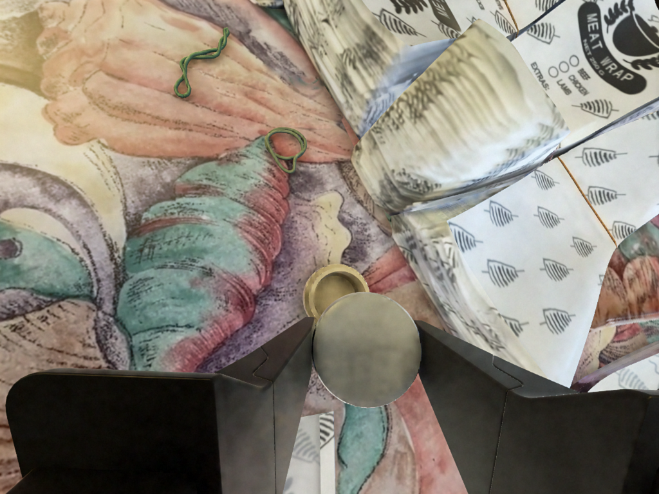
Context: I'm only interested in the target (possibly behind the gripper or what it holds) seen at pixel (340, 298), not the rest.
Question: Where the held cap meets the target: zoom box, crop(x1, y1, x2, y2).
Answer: crop(270, 250, 460, 440)
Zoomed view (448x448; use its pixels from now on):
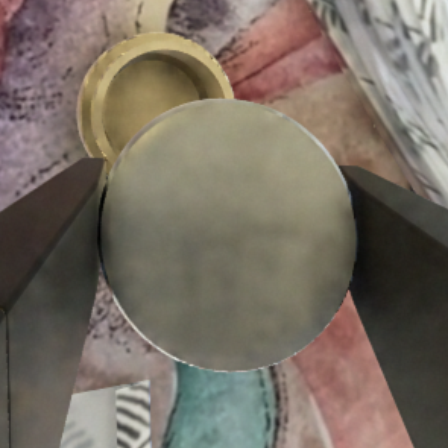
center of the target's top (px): [165, 113]
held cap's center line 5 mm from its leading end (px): [225, 228]
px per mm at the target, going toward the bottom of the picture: 4.4
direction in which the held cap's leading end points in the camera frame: [0.02, 0.17, 0.99]
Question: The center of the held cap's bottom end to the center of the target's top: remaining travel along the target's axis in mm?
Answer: Hard to tell when looking along the axis: roughly 32 to 47 mm. A look from the side would help.
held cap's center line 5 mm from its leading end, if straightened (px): [231, 228]
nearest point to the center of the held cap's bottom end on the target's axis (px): [217, 122]
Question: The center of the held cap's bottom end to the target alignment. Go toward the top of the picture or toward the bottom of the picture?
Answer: up
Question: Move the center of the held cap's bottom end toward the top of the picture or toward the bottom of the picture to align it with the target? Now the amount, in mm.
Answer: 16 mm up
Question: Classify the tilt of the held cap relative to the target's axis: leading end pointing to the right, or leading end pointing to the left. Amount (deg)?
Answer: 11° right
